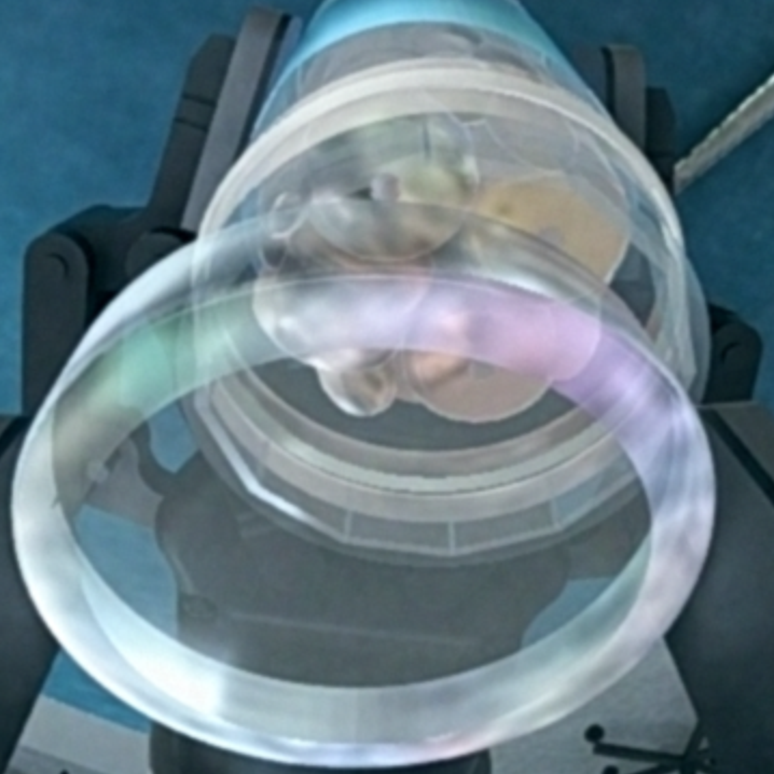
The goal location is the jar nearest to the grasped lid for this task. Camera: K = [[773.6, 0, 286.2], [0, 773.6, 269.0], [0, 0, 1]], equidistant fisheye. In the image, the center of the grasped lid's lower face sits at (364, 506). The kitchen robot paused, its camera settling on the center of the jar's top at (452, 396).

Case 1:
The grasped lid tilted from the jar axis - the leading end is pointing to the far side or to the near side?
far side
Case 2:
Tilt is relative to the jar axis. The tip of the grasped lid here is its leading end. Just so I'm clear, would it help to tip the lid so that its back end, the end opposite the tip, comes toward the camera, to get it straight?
No
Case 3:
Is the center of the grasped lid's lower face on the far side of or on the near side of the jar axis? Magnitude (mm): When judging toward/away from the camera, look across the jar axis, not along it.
3.2 mm to the far side
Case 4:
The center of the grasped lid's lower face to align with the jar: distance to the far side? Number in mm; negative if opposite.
-3.2
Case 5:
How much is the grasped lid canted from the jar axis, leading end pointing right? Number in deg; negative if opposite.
-5.1
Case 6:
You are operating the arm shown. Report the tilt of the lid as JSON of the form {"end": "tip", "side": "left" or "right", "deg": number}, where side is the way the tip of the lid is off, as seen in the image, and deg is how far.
{"end": "tip", "side": "left", "deg": 5.1}
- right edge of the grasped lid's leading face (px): (667, 485)
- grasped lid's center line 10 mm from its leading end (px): (366, 591)
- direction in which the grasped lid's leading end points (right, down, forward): [0.06, -0.41, 0.91]
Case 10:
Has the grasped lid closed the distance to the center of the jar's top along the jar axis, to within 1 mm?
no
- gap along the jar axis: 11.2 mm
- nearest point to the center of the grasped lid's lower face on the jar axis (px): (455, 482)
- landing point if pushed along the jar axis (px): (372, 421)
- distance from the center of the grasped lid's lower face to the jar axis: 8.4 mm
